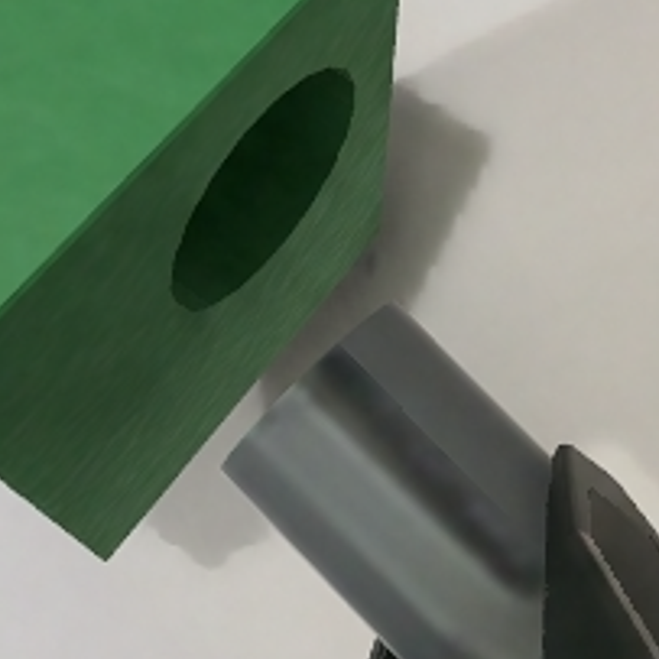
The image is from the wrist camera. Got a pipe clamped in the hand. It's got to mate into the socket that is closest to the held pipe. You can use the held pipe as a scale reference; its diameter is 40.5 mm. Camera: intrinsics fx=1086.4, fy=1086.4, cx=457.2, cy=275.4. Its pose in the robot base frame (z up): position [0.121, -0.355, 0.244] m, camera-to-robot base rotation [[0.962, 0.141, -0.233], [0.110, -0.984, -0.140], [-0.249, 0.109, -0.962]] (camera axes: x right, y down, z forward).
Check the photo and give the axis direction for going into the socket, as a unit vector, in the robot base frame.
[-0.90, 0.44, 0.00]
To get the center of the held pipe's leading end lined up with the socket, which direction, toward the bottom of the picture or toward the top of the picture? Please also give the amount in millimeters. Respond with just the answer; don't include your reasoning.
22.1 mm up
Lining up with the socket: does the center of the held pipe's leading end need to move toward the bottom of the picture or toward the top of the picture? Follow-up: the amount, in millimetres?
22.1 mm up
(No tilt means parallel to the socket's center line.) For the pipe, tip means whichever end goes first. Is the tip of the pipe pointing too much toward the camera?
Yes
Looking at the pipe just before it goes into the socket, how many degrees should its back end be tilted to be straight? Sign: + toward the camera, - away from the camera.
+5°
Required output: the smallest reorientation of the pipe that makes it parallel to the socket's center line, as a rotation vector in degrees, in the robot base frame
[-1, -1, 11]
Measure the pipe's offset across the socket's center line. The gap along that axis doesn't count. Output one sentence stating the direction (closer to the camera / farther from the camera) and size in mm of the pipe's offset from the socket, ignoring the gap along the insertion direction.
The pipe is 13.0 mm farther from the camera.
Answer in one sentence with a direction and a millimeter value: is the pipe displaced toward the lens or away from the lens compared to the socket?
It is displaced 13.0 mm away from the lens.
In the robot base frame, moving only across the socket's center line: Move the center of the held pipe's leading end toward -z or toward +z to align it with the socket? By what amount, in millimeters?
5.1 mm +z
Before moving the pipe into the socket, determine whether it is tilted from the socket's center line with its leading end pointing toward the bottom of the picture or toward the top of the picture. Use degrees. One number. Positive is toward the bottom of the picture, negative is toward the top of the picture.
-10
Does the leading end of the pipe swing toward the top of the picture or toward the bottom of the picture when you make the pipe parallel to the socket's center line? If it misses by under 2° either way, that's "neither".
Down
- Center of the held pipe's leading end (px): (311, 385)
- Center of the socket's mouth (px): (268, 192)
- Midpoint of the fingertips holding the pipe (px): (535, 564)
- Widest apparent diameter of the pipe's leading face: 245 px
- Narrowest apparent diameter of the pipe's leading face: 25 px
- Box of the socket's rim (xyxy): [171, 67, 355, 311]
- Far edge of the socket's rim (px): (299, 223)
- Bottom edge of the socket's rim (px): (182, 311)
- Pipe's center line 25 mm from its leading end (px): (415, 492)
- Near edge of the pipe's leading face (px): (292, 385)
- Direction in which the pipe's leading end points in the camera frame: [-0.71, -0.70, 0.08]
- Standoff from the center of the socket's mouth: 21.6 mm
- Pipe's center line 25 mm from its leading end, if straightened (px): (431, 472)
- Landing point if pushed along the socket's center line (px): (211, 314)
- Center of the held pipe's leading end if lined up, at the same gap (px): (376, 266)
